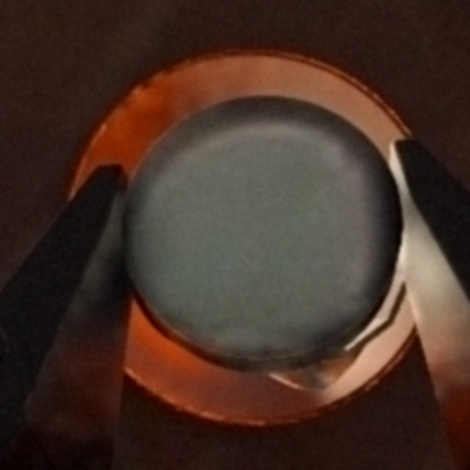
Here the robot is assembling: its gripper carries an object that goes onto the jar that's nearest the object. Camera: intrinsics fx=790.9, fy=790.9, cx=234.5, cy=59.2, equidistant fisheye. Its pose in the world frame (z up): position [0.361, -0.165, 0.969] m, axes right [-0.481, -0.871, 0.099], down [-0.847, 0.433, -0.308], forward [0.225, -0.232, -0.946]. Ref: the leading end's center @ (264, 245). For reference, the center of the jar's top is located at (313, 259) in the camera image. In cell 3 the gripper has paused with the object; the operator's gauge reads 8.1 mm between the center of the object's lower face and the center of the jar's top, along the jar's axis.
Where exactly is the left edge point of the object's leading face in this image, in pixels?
(133, 251)
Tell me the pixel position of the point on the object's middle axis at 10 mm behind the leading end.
(261, 221)
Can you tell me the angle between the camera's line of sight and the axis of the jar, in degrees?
12
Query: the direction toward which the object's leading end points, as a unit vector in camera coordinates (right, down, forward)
[0.08, 0.57, 0.82]
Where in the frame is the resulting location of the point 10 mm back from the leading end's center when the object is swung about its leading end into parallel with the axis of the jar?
(274, 240)
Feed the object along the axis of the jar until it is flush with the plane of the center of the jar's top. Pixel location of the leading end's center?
(258, 249)
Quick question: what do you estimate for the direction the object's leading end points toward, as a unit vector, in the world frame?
[-0.33, -0.01, -0.94]
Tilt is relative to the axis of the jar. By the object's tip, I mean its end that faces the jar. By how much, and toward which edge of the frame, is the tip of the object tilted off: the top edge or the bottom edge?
17° toward the bottom edge
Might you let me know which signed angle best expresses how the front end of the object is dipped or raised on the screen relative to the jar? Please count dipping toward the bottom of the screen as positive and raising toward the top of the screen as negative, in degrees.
+17°
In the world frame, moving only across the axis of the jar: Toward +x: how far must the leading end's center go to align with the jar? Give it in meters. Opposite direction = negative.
-0.006
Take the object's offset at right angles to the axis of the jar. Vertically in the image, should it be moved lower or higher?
Lower
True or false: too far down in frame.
False
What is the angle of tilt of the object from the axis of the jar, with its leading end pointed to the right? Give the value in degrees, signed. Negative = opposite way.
10
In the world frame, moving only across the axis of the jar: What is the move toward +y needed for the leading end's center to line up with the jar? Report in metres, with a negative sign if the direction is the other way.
-0.007
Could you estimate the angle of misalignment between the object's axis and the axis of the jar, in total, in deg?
19
